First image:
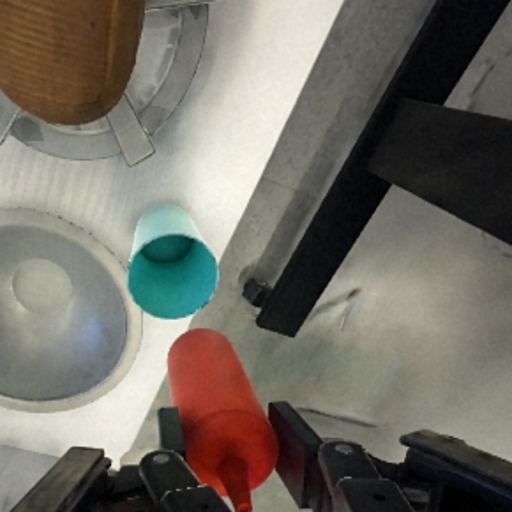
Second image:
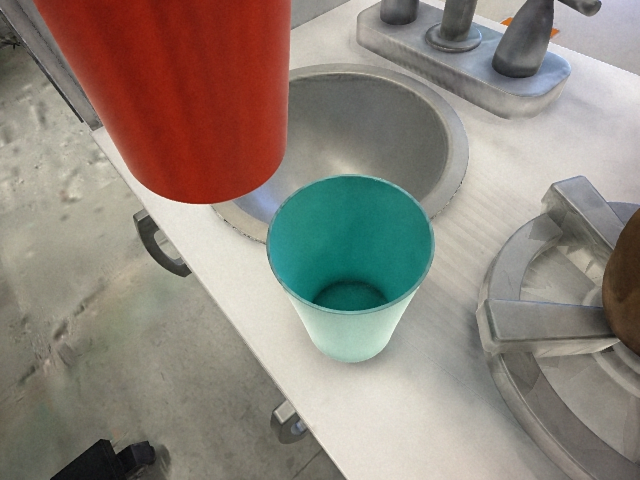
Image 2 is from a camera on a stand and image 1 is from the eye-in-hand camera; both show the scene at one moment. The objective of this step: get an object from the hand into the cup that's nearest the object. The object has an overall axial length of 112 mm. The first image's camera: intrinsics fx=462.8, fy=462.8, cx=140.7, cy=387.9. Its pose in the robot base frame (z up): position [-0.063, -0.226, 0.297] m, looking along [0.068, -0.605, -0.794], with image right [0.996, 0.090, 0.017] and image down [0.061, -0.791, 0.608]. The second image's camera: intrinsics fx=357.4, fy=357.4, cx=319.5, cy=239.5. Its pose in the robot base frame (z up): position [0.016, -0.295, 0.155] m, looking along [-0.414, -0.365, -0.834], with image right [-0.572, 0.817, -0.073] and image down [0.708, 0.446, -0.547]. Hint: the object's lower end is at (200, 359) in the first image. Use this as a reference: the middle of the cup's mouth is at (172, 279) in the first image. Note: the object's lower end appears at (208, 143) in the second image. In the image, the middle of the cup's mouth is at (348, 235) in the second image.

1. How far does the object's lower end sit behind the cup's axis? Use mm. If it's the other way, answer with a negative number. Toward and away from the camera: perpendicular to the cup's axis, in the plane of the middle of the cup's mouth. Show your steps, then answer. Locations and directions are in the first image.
The first image: leading end at (200, 359), cup at (172, 279)
The second image: leading end at (208, 143), cup at (348, 235)
Let g be the gap along the axis, d the offset away from the first image's camera, and s the offset to the right in the first image
s ≈ 6.3 mm
In the first image it looks 41.4 mm out along the axis: 0.42 g + 0.91 d - 0.03 s = 41.4
In the second image it looks 20.6 mm out along the axis: 0.56 g + 0.21 d - 0.8 s = 20.6
Solving: g = 34.6 mm, d = 29.7 mm
So: 29.7

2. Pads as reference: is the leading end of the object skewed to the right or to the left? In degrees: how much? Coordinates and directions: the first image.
1° right

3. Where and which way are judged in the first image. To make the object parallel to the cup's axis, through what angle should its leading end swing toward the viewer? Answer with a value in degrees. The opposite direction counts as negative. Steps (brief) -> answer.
If it were straight, the object would be seen about 35° from end-on
It's seen about 24° from end-on
Its tail end leans 35 - 24 = 11° toward the viewer, so its leading end points away from the viewer
So: 11

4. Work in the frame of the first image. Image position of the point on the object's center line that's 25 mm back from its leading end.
(206, 380)

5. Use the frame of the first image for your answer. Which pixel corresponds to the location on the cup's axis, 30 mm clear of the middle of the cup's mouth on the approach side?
(176, 305)

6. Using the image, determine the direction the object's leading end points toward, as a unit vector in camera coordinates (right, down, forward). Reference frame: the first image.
[0.00, -0.45, 0.89]

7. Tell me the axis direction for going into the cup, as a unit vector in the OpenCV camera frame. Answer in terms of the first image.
[-0.02, -0.61, 0.79]

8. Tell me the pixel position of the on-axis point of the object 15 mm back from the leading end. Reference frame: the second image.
(194, 85)

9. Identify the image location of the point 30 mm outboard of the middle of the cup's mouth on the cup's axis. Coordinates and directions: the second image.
(348, 159)

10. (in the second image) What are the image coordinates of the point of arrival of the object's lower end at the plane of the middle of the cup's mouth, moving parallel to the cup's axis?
(246, 231)

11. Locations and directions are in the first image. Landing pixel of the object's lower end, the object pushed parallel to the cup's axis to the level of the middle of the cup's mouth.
(193, 325)
